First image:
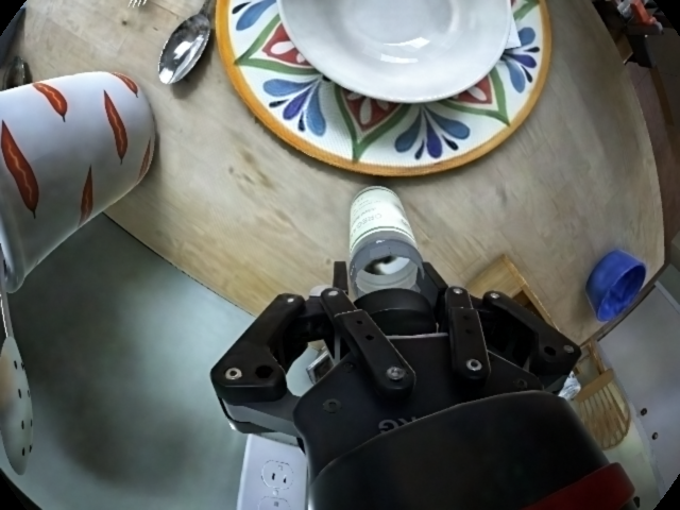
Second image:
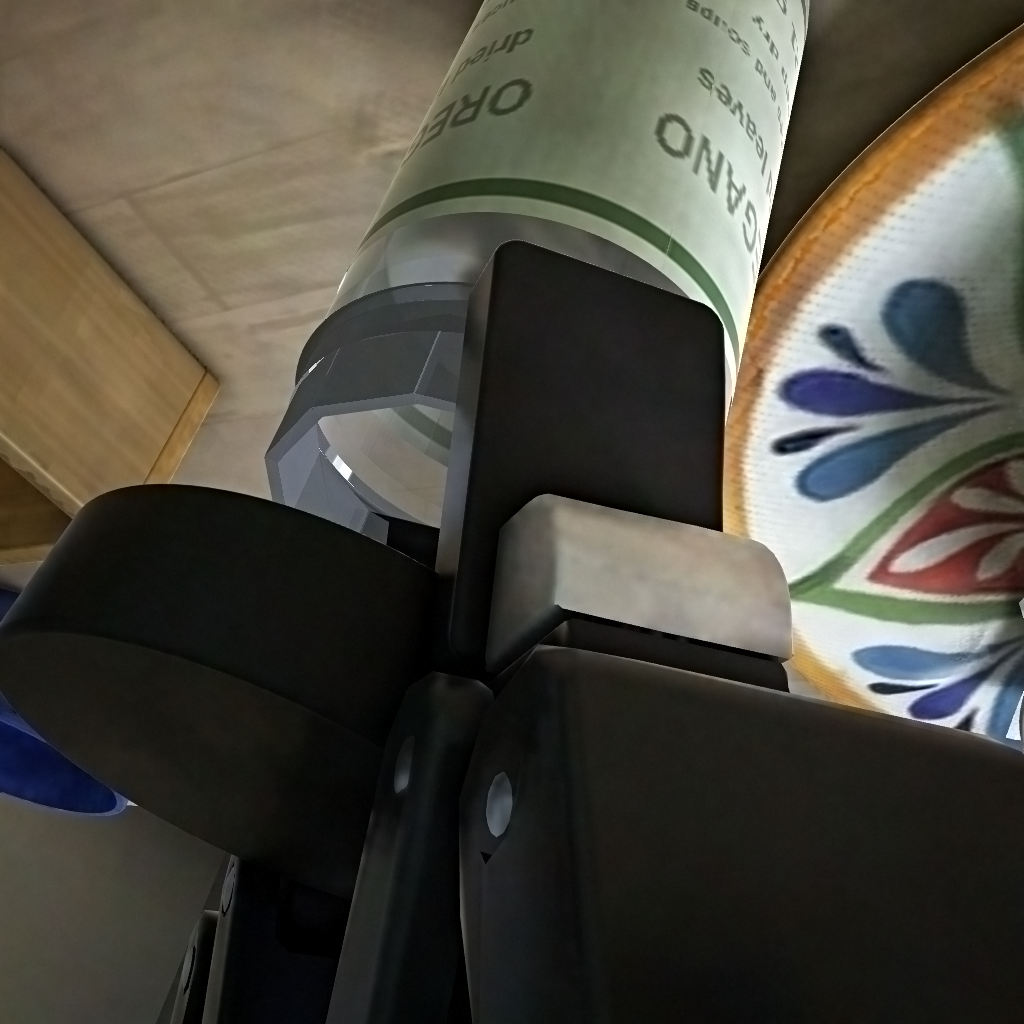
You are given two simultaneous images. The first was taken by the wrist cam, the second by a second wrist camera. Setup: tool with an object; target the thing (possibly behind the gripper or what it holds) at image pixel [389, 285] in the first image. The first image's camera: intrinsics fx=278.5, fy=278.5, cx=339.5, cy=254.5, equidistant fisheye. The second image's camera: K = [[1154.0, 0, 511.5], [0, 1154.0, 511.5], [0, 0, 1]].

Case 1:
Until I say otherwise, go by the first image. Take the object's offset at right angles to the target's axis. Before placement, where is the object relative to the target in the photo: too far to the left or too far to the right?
It's too far to the left.

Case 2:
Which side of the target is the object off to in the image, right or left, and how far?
Left, 3.7 mm

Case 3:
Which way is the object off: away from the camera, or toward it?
away

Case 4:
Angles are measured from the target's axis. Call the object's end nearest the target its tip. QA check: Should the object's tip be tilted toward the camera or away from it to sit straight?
The tip should be tilted 5° away from the camera.
